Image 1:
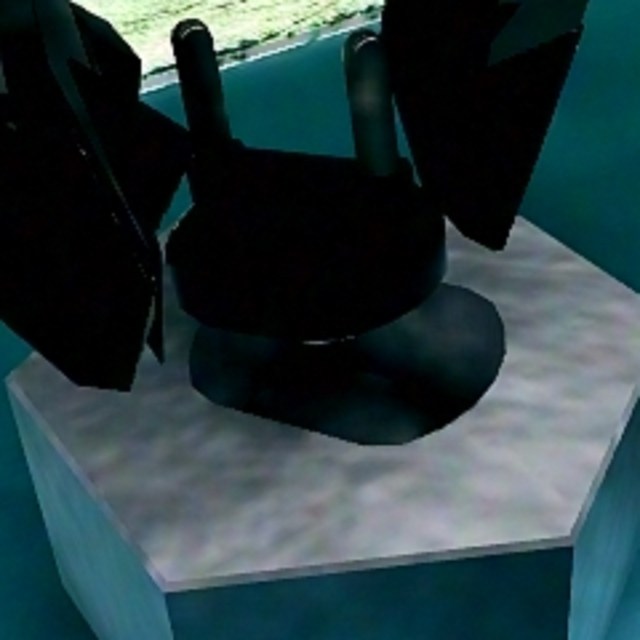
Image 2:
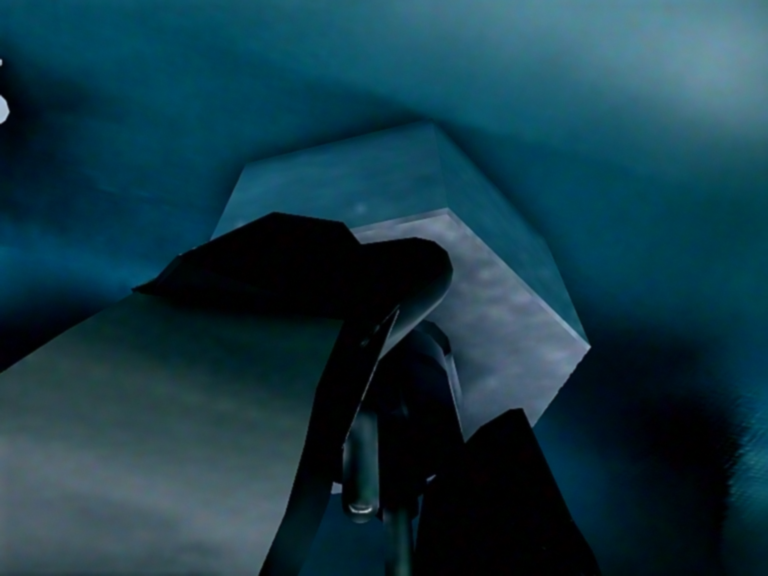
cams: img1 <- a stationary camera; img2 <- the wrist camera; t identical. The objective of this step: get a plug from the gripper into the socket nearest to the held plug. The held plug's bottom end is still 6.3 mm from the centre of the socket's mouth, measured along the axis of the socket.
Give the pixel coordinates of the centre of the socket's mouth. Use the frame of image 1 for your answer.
[349, 342]

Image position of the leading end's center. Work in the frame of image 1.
[313, 278]

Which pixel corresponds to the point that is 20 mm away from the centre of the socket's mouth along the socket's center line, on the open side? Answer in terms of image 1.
[337, 183]

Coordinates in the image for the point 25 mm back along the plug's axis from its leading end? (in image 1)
[277, 55]

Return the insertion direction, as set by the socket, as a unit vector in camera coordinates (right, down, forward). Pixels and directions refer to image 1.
[0.00, 0.82, 0.58]

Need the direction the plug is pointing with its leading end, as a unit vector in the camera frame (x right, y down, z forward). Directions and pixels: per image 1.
[0.07, 0.86, 0.50]

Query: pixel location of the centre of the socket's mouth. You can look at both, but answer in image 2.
[376, 385]

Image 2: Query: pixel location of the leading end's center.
[378, 395]

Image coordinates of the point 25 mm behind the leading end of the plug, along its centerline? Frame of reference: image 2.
[382, 544]

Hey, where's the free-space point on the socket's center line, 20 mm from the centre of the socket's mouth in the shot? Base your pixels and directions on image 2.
[375, 493]

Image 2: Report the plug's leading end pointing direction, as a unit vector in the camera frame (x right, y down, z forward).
[-0.03, -0.53, 0.85]

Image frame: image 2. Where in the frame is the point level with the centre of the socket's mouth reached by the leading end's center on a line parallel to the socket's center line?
[378, 366]

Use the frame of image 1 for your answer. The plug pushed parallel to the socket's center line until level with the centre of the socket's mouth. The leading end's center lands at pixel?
[317, 325]

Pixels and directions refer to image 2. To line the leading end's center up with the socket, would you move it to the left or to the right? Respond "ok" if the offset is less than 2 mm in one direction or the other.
ok

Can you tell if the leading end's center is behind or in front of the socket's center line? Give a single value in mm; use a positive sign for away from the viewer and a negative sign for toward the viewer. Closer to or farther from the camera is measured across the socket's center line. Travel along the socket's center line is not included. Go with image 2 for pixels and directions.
-5

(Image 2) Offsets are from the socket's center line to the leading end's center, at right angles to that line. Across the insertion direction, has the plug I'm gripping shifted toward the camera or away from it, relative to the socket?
It has shifted toward the camera.

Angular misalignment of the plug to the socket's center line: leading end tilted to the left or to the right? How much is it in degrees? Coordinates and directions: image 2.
Left, 2 degrees

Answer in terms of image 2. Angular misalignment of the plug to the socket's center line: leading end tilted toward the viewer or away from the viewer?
Away

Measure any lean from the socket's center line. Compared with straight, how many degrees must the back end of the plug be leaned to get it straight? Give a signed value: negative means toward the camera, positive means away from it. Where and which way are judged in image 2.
+7°

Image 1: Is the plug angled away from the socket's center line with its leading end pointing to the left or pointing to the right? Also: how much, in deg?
Right, 3 degrees

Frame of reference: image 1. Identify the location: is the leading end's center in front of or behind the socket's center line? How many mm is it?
Behind, 4 mm
